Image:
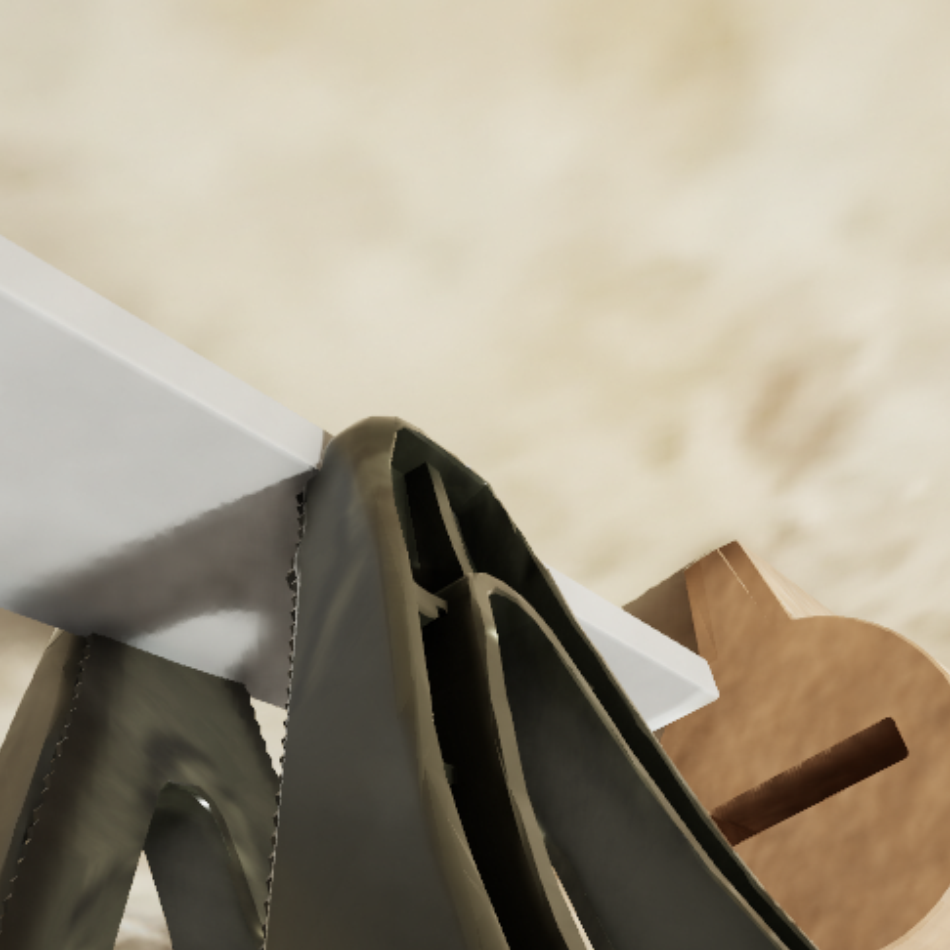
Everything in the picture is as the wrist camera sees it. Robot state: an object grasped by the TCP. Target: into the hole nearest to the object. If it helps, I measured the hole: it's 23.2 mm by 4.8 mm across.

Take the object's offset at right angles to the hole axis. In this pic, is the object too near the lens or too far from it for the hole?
Too far

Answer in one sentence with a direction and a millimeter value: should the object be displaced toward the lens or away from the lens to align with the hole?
It should be displaced 7.0 mm toward the lens.

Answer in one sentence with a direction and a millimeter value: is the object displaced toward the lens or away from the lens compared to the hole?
It is displaced 7.0 mm away from the lens.

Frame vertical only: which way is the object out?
Toward the bottom

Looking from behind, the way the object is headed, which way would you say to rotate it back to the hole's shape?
Counterclockwise.

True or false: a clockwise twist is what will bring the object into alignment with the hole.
False

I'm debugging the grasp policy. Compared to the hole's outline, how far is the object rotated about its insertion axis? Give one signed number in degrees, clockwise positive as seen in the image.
2°

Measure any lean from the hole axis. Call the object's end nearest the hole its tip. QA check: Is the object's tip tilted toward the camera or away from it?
The tip is tilted 3° away from the camera.

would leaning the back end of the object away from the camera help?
yes
